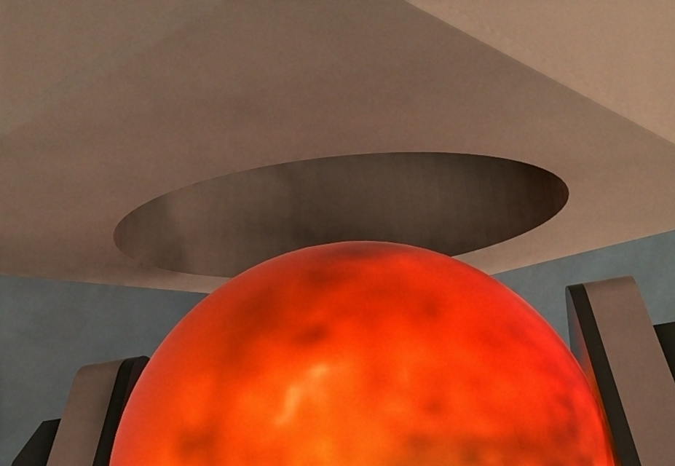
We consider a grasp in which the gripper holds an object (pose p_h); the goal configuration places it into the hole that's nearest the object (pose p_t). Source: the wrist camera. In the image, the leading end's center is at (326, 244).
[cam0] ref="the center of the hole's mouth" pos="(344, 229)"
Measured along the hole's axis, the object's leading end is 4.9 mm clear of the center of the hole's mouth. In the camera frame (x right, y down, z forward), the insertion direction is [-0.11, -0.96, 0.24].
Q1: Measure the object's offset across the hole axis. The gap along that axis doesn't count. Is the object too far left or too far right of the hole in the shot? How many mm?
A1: Left, 2 mm
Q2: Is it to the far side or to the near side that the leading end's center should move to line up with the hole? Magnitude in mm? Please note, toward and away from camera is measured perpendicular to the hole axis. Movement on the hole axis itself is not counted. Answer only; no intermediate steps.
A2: 14 mm to the far side
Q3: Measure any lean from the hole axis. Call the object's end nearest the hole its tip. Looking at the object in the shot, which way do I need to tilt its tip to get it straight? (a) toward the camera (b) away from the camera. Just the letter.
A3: b
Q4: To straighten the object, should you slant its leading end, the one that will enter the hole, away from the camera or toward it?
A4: away
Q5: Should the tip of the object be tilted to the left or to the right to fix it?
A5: The tip should be tilted to the right.
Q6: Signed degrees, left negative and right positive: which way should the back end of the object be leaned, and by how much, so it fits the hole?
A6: -3.1°
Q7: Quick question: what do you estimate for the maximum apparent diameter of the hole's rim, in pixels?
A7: 458
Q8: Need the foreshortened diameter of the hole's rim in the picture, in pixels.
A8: 118
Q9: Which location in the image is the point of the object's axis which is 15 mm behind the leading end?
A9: (349, 396)
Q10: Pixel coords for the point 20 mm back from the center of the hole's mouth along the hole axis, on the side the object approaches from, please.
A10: (362, 405)
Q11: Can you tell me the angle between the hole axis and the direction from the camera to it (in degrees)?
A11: 75.5
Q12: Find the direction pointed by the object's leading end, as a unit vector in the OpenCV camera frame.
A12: [-0.15, -0.99, 0.02]
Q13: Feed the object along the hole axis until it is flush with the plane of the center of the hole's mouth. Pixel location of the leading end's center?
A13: (321, 196)
